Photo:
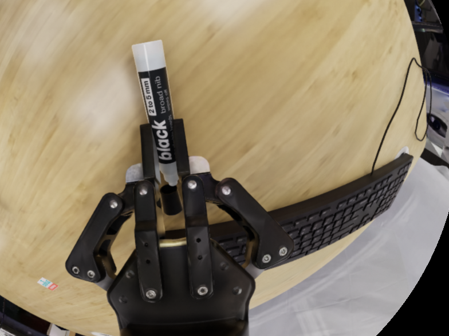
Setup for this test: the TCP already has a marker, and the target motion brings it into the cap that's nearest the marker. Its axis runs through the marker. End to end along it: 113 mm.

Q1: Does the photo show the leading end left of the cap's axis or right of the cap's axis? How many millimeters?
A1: Right, 4.8 mm
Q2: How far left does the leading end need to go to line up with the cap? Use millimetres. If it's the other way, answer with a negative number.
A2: 4.8
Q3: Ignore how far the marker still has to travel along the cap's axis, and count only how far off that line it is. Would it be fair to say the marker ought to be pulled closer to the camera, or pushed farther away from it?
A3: pushed
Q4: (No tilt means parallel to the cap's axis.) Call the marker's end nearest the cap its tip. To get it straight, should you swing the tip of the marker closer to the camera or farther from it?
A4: closer
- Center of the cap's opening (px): (168, 189)
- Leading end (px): (174, 190)
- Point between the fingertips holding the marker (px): (163, 128)
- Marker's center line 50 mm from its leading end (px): (164, 136)
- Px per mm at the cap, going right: 1.2
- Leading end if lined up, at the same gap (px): (167, 184)
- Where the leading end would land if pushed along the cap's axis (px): (175, 194)
